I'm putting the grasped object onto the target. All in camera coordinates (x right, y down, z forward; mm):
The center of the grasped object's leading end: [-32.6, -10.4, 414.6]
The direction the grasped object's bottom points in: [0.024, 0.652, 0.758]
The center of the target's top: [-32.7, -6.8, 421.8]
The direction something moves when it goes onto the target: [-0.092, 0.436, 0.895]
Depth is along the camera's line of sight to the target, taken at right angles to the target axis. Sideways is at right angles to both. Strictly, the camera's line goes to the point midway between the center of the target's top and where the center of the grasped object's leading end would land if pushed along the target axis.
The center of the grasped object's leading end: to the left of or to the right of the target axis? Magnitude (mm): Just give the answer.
1 mm left
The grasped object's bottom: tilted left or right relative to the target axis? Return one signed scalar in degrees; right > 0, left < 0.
+6.7
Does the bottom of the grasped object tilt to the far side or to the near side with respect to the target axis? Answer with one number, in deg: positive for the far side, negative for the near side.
-14.8
